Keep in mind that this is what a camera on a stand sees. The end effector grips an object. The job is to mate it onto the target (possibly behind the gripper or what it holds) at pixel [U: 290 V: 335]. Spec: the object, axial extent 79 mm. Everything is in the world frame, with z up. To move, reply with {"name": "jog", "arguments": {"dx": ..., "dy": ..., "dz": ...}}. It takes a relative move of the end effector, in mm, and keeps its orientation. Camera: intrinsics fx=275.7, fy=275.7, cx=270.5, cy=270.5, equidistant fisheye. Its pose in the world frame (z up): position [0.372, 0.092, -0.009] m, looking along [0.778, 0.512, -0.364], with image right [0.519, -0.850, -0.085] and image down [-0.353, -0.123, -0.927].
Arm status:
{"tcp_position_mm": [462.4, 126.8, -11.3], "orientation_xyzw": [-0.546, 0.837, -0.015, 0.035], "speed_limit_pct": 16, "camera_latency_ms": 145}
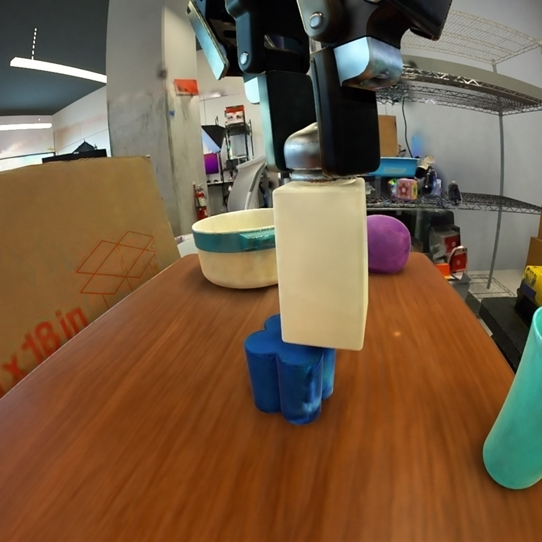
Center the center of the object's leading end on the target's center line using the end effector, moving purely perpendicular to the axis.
{"name": "jog", "arguments": {"dx": -4.5, "dy": 16.6, "dz": 0.0}}

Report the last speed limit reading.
16%
